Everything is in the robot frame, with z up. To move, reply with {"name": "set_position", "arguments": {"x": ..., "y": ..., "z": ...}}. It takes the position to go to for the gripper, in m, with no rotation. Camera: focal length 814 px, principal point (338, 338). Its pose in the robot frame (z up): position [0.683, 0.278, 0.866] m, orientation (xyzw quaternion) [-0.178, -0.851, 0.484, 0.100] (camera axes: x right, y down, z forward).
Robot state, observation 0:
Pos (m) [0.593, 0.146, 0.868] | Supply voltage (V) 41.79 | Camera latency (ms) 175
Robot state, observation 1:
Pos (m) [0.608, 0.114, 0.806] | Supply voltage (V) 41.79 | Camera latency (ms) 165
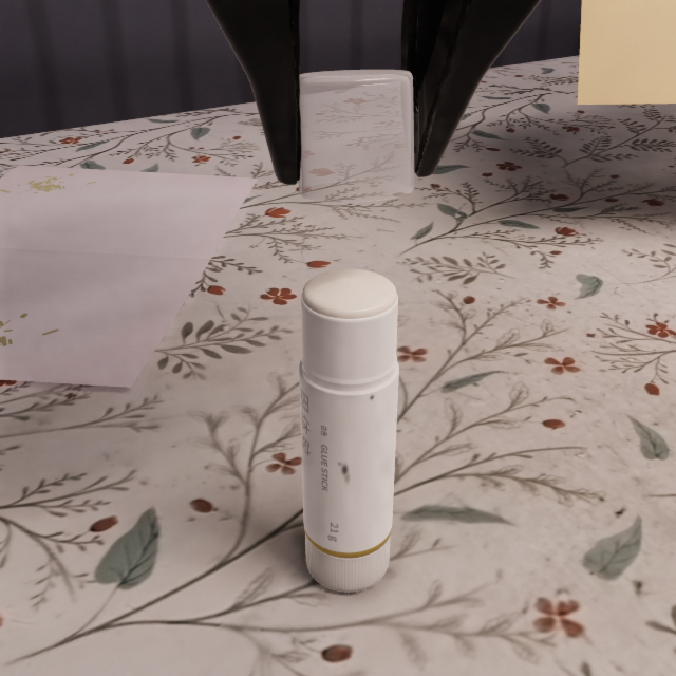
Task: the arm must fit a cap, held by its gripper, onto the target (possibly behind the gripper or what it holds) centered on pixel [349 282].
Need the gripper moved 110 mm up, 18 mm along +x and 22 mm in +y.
{"name": "set_position", "arguments": {"x": 0.626, "y": 0.136, "z": 0.916}}
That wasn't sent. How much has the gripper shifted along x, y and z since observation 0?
[0.015, -0.032, -0.062]
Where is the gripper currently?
[0.608, 0.114, 0.806]
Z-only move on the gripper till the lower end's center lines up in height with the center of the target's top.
{"name": "set_position", "arguments": {"x": 0.608, "y": 0.114, "z": 0.783}}
